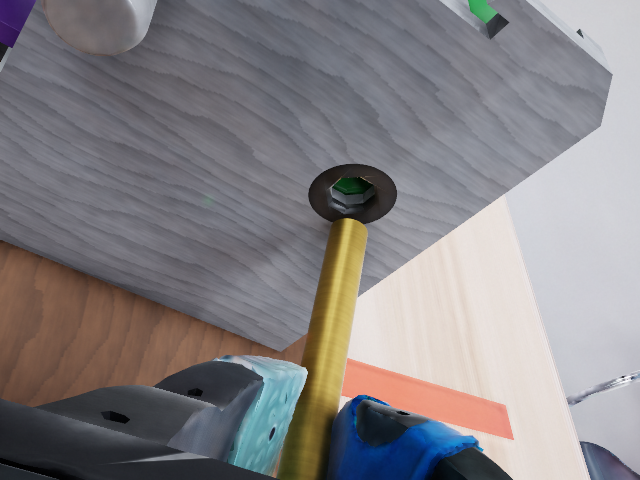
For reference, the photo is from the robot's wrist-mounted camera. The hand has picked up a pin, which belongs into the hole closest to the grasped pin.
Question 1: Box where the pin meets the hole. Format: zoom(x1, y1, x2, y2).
zoom(210, 120, 480, 390)
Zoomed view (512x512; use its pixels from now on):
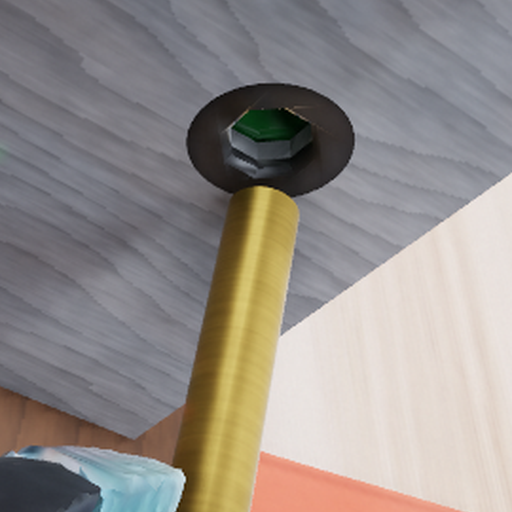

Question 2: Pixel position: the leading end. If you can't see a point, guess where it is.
(264, 207)

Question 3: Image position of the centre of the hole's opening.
(270, 143)

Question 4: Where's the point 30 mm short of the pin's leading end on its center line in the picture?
(220, 437)

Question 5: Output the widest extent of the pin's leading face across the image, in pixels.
72 px

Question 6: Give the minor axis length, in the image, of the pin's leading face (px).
48 px

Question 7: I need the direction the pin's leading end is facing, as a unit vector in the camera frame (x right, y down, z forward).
[0.17, -0.74, 0.65]

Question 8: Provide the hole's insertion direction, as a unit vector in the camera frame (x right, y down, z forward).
[0.04, -0.76, 0.65]

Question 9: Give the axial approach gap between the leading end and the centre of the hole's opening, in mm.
2.2 mm

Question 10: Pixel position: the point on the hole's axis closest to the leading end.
(270, 158)

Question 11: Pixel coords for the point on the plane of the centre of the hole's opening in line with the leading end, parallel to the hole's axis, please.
(264, 193)

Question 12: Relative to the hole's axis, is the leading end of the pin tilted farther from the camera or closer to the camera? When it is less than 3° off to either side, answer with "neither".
neither

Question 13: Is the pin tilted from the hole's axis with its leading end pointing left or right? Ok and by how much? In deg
right, 8°

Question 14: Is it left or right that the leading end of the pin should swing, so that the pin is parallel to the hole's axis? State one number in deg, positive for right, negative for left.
-8

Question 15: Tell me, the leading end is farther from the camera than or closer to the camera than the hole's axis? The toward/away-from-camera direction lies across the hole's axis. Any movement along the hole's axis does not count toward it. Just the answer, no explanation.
farther

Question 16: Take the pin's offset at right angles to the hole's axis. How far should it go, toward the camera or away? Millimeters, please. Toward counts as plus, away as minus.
+7.9 mm
